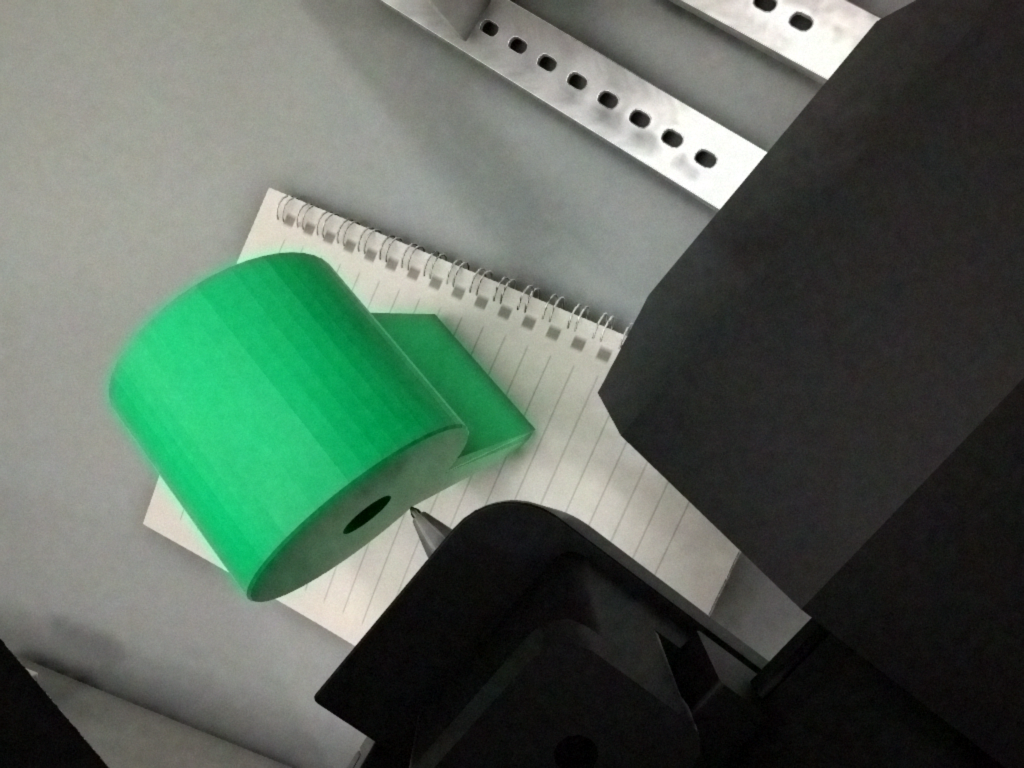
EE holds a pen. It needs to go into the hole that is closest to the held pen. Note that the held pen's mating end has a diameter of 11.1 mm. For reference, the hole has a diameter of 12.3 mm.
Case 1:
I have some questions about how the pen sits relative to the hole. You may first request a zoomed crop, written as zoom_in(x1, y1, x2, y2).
zoom_in(320, 410, 500, 590)
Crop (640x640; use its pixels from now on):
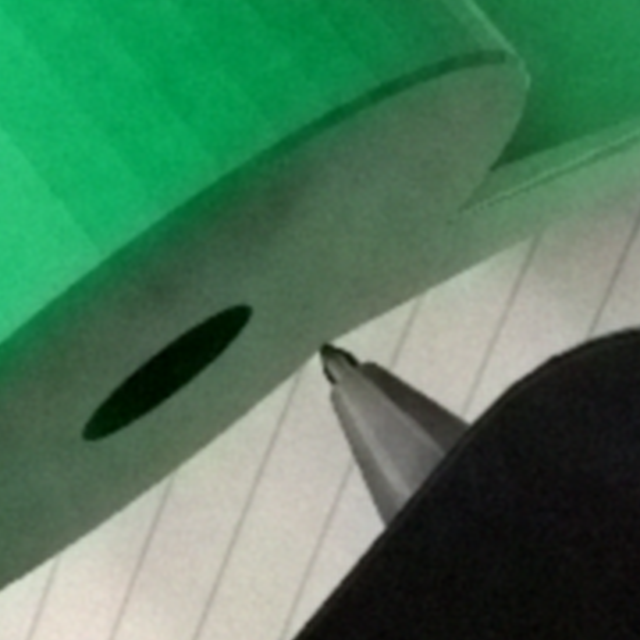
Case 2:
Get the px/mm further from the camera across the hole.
3.5
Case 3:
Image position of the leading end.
(323, 347)
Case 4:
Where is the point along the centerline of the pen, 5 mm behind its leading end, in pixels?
(373, 406)
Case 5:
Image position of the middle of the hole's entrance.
(168, 372)
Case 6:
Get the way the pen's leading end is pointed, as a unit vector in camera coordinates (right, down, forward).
[-0.65, -0.62, 0.44]
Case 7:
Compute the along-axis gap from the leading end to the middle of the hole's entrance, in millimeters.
4.7
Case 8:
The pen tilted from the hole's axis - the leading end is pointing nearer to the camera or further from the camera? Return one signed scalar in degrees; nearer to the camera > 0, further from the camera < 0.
-14.6
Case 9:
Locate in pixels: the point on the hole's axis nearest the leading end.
(215, 433)
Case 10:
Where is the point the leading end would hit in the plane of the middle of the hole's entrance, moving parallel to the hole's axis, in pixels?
(275, 287)
